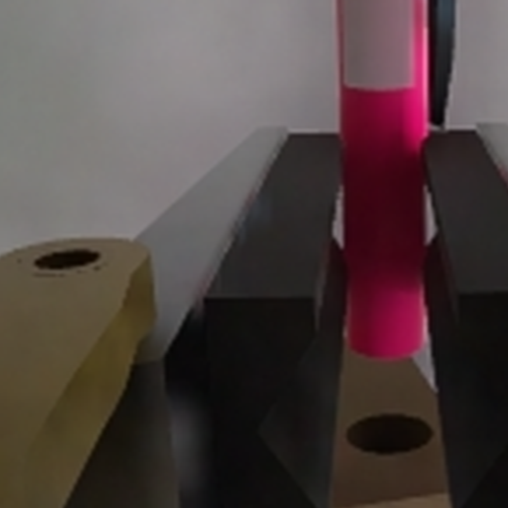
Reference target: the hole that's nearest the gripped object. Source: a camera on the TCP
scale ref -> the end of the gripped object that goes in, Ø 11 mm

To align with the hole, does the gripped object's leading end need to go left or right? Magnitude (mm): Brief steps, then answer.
Leading end at (386, 339), hole at (389, 433)
Gap along the axis ≈ 13.9 mm
Pushed straight in, it lands at (389, 428)
Its miss has a component of 0.2 px right
Scale that way ≈ 6.96 px/mm
Offset = 0.2 / 6.96 = 0.0 mm
Final answer: 0.0 mm
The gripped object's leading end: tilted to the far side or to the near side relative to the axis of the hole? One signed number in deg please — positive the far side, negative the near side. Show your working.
If it were straight, the gripped object would be seen about 68° from end-on
It's seen about 61° from end-on
Its rear end leans 68 - 61 = 7° to the near side, so its leading end points to the far side
Final answer: 7
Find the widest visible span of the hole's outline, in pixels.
87 px
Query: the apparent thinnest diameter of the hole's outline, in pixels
40 px
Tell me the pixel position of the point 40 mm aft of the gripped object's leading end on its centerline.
(381, 55)
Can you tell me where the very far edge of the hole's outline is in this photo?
(388, 413)
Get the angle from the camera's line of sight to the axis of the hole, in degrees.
63 deg
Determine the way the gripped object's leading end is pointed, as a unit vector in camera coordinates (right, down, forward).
[0.01, 0.90, 0.43]
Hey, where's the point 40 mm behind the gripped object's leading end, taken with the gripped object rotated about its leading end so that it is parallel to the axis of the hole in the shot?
(376, 49)
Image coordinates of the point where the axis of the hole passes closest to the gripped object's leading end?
(386, 343)
